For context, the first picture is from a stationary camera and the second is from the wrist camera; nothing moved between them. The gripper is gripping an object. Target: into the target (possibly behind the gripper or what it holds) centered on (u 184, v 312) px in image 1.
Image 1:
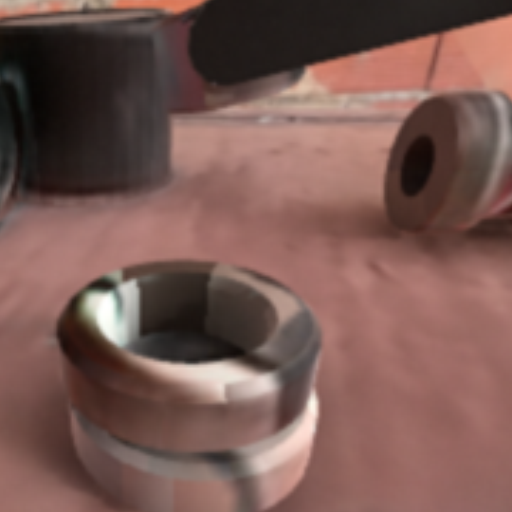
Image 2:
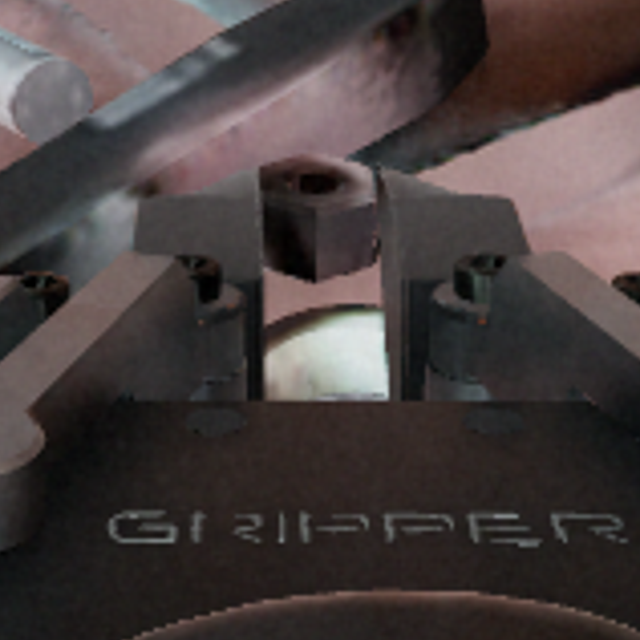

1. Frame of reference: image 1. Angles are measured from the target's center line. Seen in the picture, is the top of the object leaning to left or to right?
left

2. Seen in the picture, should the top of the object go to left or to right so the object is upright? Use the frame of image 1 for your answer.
right

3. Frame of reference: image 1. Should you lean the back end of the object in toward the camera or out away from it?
toward

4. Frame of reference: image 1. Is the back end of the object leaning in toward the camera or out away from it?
away

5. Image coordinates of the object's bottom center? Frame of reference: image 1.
(234, 99)

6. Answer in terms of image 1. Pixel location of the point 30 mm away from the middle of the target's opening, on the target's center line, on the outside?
(194, 90)

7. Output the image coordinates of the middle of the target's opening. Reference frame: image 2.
(340, 398)

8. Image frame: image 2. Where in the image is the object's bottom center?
(313, 253)

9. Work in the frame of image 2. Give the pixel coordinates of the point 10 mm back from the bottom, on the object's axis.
(314, 179)

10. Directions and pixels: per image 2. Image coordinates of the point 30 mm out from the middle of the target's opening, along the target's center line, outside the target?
(314, 220)

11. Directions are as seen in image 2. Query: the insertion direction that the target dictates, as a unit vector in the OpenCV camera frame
[0.14, 0.83, 0.53]

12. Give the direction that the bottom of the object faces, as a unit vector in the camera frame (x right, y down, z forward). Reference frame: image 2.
[0.01, 0.93, 0.36]

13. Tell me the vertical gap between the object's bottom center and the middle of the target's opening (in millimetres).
29

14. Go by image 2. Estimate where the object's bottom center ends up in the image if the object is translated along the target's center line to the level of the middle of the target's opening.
(339, 425)

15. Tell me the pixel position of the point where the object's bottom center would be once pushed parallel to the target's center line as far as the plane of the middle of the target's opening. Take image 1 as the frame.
(217, 312)

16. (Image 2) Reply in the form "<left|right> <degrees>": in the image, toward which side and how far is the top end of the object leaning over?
right 8

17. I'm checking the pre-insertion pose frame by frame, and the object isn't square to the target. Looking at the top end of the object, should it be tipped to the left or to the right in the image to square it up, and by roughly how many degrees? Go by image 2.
To the left, about 8°
